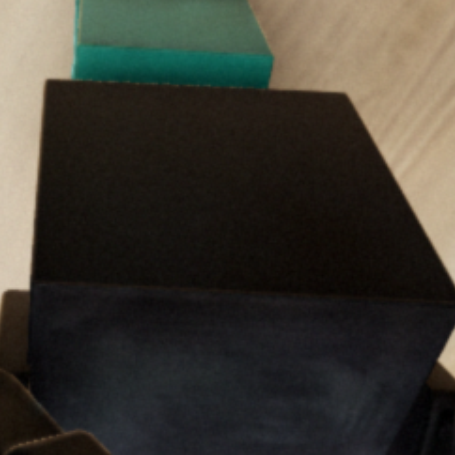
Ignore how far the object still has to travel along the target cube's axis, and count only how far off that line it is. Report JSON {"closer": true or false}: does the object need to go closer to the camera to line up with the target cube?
{"closer": true}
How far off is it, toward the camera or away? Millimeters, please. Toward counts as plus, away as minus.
-15 mm
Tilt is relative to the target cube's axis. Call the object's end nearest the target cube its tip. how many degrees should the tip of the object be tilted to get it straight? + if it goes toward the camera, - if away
-3.5°
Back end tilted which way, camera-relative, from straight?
Away from the camera.
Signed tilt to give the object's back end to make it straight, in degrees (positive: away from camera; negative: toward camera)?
-3.5°
